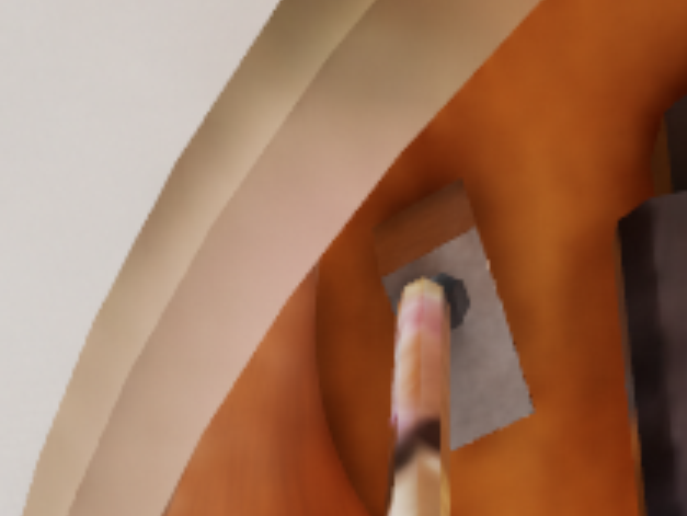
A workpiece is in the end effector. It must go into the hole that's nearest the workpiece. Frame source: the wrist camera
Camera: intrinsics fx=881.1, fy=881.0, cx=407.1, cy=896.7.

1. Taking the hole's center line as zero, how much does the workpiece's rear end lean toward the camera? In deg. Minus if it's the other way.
-0.9
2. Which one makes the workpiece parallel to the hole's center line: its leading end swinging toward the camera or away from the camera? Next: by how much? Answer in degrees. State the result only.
0.9 deg away
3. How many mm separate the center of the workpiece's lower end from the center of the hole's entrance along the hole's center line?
1.3 mm
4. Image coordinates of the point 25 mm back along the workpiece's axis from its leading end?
(425, 372)
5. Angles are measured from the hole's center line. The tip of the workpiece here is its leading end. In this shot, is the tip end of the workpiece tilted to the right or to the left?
It's tilted to the right.
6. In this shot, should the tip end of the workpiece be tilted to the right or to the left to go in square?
It should be tilted to the left.
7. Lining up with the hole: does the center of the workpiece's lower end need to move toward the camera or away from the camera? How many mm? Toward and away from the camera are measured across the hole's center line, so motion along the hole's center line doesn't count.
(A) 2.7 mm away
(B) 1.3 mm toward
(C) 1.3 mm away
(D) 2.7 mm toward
C
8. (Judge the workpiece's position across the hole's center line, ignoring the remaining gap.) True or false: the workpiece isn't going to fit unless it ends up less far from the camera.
False
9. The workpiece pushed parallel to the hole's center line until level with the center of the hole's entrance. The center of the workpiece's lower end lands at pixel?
(422, 303)
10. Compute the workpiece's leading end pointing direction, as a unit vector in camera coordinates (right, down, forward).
[0.00, -0.85, 0.53]
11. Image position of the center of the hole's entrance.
(441, 304)
